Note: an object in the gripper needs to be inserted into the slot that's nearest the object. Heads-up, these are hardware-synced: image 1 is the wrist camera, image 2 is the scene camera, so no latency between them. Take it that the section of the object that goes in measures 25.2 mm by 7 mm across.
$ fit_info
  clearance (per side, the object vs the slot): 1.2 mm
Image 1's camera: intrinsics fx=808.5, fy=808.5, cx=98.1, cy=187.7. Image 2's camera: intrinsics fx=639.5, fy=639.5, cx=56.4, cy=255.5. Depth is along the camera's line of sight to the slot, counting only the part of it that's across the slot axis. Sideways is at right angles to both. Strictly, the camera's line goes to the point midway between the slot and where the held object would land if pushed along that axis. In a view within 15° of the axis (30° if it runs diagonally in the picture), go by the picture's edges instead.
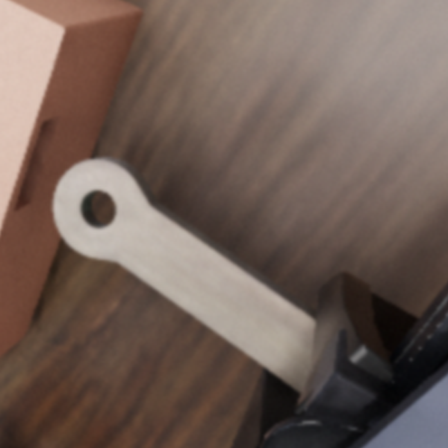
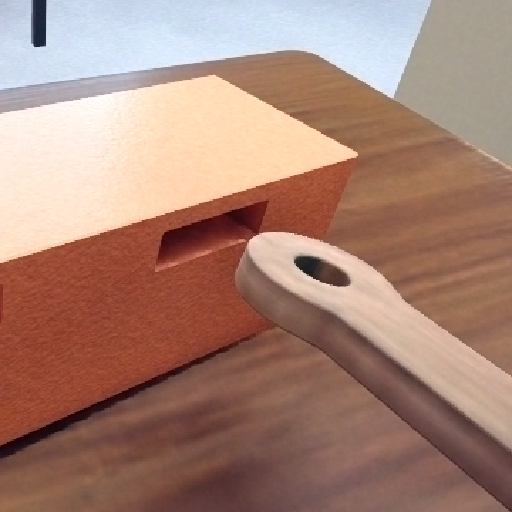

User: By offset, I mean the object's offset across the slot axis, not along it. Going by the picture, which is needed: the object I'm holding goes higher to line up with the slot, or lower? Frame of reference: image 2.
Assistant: lower
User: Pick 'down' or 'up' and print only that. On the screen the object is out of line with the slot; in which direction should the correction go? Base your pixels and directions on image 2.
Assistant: down
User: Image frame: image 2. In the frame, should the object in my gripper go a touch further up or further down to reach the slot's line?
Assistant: down
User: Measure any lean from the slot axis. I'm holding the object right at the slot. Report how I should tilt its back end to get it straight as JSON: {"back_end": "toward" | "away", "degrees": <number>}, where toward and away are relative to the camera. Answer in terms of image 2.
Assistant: {"back_end": "away", "degrees": 6}
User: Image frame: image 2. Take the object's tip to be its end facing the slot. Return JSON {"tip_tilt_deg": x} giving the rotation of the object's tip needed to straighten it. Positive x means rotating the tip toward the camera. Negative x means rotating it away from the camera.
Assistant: {"tip_tilt_deg": 6}
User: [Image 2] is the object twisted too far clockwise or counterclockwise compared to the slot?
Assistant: clockwise
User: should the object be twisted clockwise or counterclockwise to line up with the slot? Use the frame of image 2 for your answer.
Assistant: counterclockwise
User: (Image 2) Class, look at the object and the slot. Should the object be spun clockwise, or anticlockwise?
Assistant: anticlockwise
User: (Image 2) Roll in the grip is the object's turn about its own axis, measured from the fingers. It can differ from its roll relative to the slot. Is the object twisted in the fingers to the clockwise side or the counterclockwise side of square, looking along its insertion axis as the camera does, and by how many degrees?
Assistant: the clockwise side, 12 degrees
